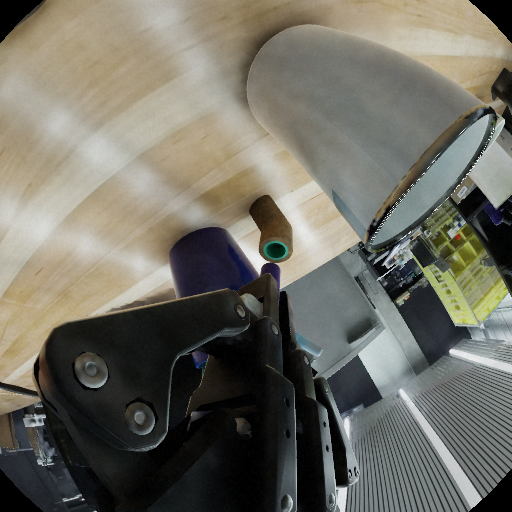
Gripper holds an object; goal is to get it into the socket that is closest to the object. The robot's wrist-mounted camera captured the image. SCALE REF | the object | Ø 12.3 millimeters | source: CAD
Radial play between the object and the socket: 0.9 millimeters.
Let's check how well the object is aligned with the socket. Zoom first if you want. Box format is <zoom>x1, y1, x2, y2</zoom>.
<zoom>230, 210, 330, 310</zoom>
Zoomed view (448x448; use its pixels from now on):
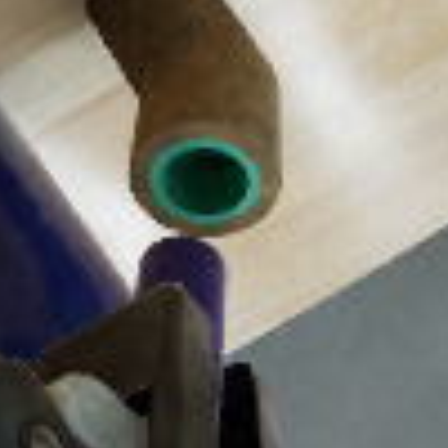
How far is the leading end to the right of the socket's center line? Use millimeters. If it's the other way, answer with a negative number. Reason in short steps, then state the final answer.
Leading end at (182, 269), socket at (204, 182)
Gap along the axis ≈ 24.2 mm
Pushed straight in, it lands at (192, 158)
Its miss has a component of 13.8 px left
Scale that way ≈ 6.33 px/mm
Offset = 13.8 / 6.33 = 2.2 mm
So: -2.2
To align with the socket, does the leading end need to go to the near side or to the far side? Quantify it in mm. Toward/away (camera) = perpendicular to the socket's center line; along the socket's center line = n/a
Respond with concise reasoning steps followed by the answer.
Leading end at (182, 269), socket at (204, 182)
Gap along the axis ≈ 24.2 mm
Pushed straight in, it lands at (192, 158)
Its miss has a component of 23.3 px to the near side
Scale that way ≈ 4.82 px/mm
Offset = 23.3 / 4.82 = 4.8 mm
So: 4.8 mm to the far side
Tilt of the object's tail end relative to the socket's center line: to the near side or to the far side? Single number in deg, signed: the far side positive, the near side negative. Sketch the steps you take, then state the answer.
If it were straight, the object would be seen about 46° from end-on
It's seen about 36° from end-on
Its tail end leans 46 - 36 = 10° to the near side, so its leading end points to the far side
So: -10
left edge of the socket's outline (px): (160, 178)
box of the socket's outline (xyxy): [160, 147, 249, 215]
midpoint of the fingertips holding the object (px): (153, 378)
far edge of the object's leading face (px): (179, 304)
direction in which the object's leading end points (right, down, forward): [0.11, -0.54, 0.83]
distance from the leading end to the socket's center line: 5.3 mm
